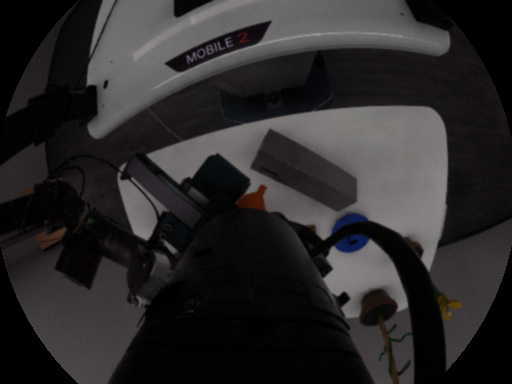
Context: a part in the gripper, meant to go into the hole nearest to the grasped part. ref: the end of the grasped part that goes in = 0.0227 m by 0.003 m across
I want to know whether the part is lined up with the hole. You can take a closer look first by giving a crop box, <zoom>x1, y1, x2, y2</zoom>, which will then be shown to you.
<zoom>210, 120, 310, 220</zoom>
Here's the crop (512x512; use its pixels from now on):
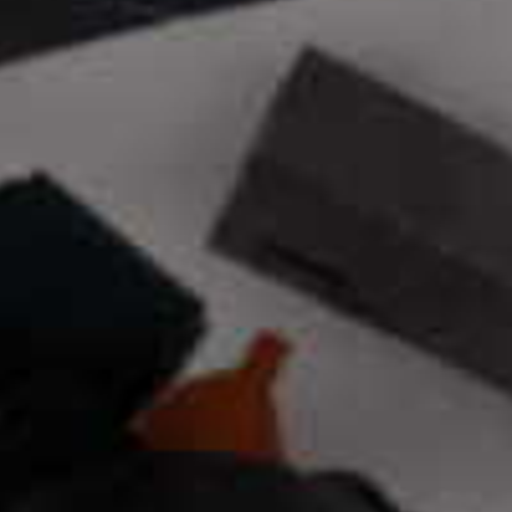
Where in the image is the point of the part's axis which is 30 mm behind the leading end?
[212, 444]
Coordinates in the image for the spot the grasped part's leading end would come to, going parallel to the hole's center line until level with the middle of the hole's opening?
[305, 259]
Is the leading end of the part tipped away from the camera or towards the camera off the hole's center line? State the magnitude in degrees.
away, 3°
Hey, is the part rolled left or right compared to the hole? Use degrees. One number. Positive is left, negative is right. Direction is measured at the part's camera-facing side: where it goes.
+5
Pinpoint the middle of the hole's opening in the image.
[302, 263]
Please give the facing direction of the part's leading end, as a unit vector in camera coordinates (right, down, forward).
[0.45, -0.71, 0.54]
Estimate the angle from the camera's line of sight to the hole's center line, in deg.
52°
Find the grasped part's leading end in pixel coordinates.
[277, 338]
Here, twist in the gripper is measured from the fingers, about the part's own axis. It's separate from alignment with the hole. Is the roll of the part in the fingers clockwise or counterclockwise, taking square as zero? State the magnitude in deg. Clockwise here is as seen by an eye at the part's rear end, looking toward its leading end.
counterclockwise, 12°
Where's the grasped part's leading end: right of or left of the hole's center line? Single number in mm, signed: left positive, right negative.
-0.3
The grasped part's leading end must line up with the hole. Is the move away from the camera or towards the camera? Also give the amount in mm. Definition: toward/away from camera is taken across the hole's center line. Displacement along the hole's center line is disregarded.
away, 1.6 mm
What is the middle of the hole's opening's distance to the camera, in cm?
21.2 cm
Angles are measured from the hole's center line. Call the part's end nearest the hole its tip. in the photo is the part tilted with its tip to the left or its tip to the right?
right
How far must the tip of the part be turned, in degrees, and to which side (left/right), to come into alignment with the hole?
10 degrees, left
